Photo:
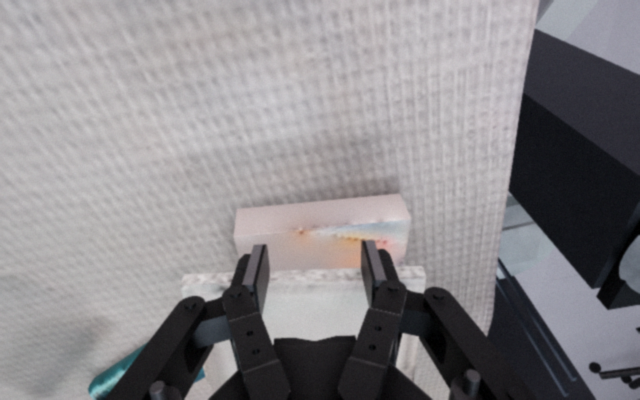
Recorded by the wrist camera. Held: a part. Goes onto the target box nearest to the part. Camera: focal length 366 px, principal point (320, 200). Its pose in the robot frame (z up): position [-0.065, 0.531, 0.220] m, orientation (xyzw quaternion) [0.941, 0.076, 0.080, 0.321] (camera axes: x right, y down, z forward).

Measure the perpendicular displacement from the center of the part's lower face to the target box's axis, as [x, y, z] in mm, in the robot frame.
[16.0, 1.4, 0.0]
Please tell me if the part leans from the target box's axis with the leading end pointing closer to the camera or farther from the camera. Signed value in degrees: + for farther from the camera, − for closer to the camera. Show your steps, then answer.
Leading end at (309, 327)
10 mm back along its center line: (308, 340)
If it were straight, that would be at (310, 342)
The difference has a component of 1.2 px closer to the camera
At about 0.87 px/mm, that's 1.2 / 0.87 = 1.4 mm
Its rear end leans asin(1.4 / 10) = 8° that way, so its leading end points farther from the camera
Final answer: 8
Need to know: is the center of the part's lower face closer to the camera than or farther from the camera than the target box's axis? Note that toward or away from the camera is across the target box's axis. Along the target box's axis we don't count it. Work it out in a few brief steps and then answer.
Leading end at (309, 327), target box at (325, 273)
Gap along the axis ≈ 45.7 mm
Pushed straight on, it lands at (304, 273)
Its miss has a component of 2.5 px closer to the camera
Scale that way ≈ 0.87 px/mm
Offset = 2.5 / 0.87 = 2.9 mm
Final answer: closer
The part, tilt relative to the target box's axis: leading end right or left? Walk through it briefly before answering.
Leading end at (309, 327)
10 mm back along its center line: (308, 340)
If it were straight, that would be at (310, 342)
The difference has a component of 1.2 px left
At about 1.59 px/mm, that's 1.2 / 1.59 = 0.8 mm
Its rear end leans asin(0.8 / 10) = 5° that way, so its leading end points right
Final answer: right
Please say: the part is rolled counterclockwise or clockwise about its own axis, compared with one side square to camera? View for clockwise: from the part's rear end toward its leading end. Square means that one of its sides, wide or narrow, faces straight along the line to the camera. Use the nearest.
counterclockwise
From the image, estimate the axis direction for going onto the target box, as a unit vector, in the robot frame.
[0.00, 0.00, -1.00]
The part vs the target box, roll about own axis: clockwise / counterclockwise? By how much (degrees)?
1° clockwise
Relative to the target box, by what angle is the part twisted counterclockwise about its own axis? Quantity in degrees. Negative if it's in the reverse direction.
-1
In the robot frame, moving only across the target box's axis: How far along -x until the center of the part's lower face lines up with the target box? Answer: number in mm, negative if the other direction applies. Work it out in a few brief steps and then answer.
Move right ≈ 15.8 mm, along [0.97, 0.26, 0.00]
Move farther from the camera ≈ 2.8 mm, along [0.26, -0.97, 0.00]
x: 15.8 × 0.97 + 2.8 × 0.26 = 16.1 mm
Final answer: -16.1
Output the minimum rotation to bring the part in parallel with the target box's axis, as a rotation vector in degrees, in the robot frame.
[7, 6, 0]
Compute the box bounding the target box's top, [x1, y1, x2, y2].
[232, 218, 412, 318]
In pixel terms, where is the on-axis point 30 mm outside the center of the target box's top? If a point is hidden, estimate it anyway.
(330, 307)
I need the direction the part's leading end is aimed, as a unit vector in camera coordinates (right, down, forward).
[-0.02, -0.51, 0.86]
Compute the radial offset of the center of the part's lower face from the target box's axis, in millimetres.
16.1
